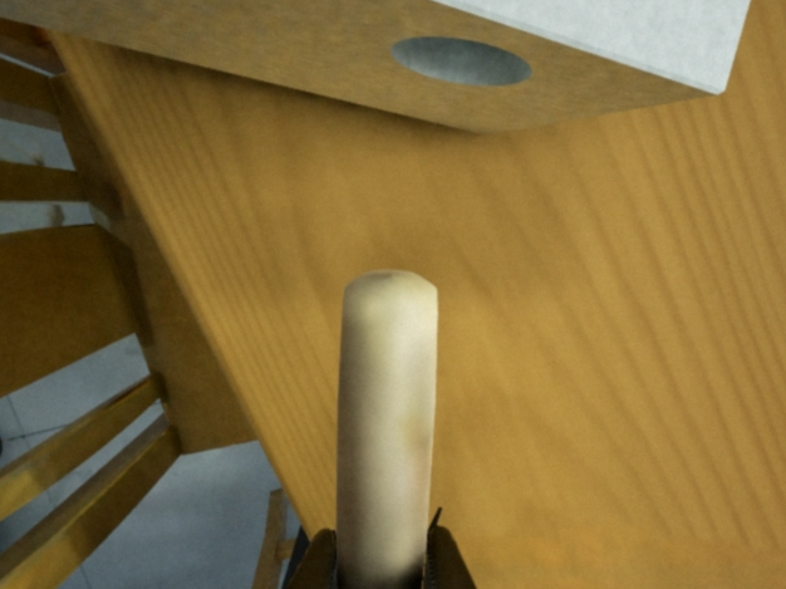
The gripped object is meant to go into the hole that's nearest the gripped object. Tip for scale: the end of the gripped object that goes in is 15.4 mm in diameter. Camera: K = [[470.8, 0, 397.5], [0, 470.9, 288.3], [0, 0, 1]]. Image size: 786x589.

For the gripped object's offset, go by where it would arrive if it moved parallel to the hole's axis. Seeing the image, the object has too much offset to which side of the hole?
The left
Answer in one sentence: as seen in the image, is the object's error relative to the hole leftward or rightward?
Its error is leftward.
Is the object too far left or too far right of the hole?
left
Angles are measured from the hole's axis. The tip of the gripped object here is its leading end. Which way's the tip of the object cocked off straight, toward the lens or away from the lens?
Toward
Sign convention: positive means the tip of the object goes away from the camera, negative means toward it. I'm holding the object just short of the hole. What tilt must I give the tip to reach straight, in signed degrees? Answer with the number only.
9
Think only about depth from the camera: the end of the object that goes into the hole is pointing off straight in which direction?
Toward the camera
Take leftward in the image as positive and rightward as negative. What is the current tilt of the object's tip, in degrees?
7°
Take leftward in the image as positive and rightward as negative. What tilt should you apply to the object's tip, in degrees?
-7°
